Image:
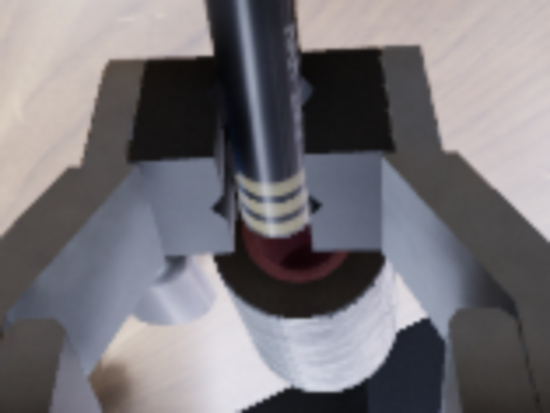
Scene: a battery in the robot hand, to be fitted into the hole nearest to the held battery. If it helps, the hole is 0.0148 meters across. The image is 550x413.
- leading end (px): (278, 210)
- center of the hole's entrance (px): (298, 222)
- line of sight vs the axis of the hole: 24 degrees
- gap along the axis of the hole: 0.019 m
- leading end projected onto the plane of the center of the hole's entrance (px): (294, 262)
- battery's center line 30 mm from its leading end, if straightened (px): (243, 95)
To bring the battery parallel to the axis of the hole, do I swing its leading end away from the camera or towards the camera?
away
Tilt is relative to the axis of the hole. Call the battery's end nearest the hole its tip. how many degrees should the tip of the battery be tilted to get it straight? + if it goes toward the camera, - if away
-10°
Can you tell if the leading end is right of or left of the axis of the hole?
left
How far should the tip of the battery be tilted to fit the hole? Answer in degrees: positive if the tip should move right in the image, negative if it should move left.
+5°
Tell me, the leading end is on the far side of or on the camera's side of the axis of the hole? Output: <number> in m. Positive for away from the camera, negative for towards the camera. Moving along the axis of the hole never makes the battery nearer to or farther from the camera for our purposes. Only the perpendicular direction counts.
-0.006
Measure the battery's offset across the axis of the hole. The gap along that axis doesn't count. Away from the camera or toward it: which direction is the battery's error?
Toward the camera.
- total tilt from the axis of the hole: 11 degrees
